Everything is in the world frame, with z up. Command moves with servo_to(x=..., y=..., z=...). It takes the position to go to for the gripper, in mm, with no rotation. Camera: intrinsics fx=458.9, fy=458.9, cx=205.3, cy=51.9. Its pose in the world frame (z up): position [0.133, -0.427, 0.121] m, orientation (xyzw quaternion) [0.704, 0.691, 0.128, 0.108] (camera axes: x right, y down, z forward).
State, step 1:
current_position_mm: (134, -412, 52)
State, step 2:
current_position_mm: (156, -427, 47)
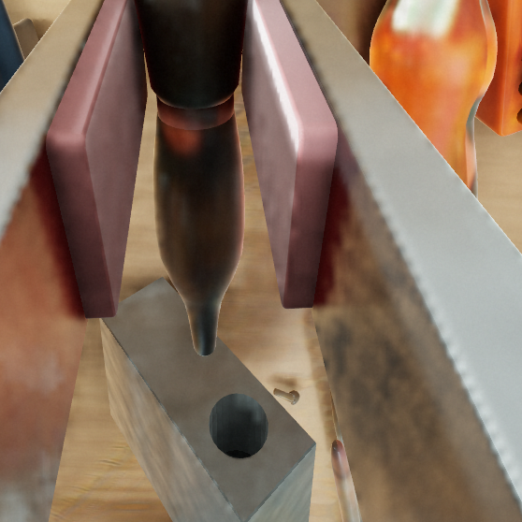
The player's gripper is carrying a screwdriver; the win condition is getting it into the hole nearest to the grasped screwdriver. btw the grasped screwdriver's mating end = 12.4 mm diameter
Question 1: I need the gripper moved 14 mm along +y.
servo_to(x=156, y=-413, z=47)
